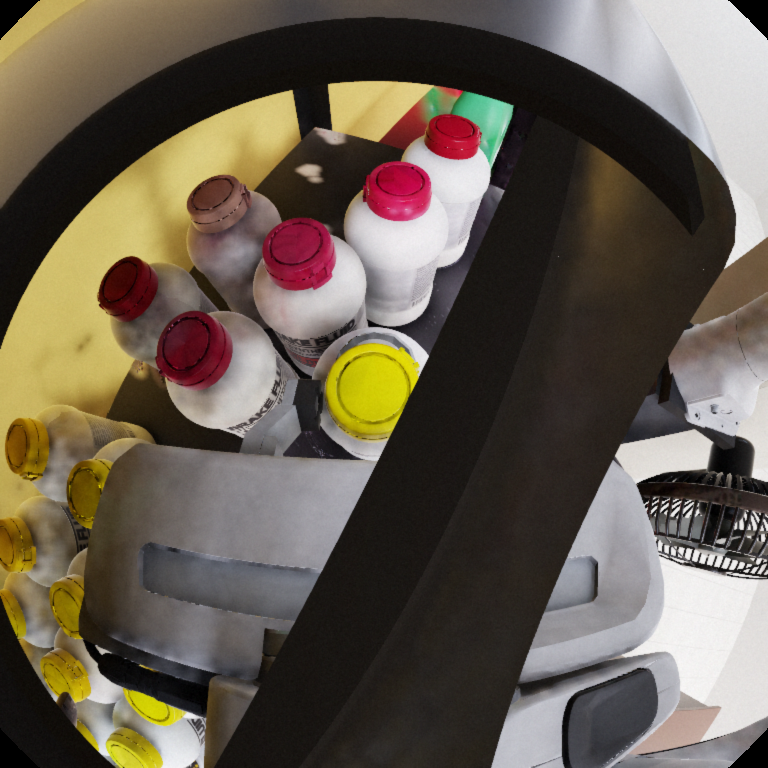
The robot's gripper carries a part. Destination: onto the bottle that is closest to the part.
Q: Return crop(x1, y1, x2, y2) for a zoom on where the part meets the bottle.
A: crop(260, 300, 450, 490)
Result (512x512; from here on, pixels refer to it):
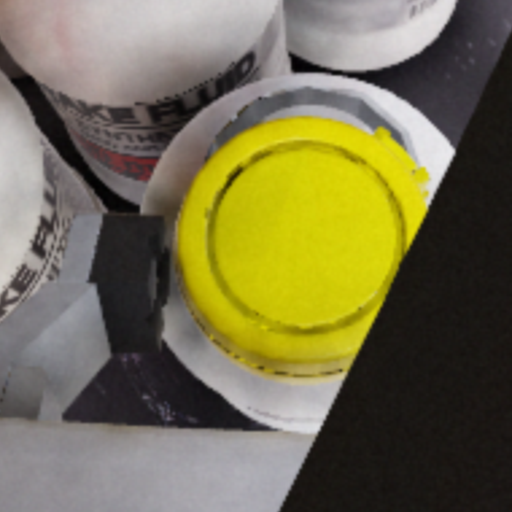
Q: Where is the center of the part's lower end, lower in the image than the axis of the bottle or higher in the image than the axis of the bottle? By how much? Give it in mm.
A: Lower, 13.0 mm
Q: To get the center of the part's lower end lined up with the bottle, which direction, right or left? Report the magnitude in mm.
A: Right, 0.1 mm
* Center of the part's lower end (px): (309, 254)
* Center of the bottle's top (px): (310, 185)
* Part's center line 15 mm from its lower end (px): (309, 234)
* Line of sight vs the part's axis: 12°
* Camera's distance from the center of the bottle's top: 17.2 cm
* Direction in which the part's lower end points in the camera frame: [-0.03, 0.24, 0.97]
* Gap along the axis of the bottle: 1.6 mm
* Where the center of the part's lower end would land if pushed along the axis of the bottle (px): (309, 256)
